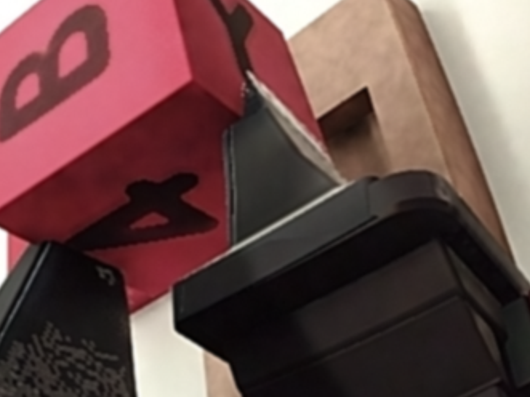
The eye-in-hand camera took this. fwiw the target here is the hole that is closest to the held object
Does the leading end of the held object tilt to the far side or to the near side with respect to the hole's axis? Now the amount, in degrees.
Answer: Far side, 5°
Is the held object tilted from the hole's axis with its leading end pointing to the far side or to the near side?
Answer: Far side
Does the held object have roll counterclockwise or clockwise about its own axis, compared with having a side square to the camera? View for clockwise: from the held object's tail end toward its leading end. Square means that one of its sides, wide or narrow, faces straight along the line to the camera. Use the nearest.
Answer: Clockwise
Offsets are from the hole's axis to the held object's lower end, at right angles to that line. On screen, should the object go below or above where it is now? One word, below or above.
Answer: below
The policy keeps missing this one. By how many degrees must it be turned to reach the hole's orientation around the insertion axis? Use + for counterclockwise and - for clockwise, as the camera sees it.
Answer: -6°
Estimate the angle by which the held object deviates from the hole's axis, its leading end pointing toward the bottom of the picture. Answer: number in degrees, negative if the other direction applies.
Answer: 6
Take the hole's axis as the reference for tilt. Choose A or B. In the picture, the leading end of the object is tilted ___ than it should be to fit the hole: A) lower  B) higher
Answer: A
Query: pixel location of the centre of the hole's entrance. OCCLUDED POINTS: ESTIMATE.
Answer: (307, 219)
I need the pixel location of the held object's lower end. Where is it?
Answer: (222, 161)
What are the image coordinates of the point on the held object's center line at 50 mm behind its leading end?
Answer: (68, 55)
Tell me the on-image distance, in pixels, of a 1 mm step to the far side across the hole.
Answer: 2.8
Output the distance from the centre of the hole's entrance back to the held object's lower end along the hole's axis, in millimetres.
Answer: 35.4 mm
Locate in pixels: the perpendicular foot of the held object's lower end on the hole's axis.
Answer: (213, 178)
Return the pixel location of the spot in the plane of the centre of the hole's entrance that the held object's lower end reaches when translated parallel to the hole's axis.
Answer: (315, 204)
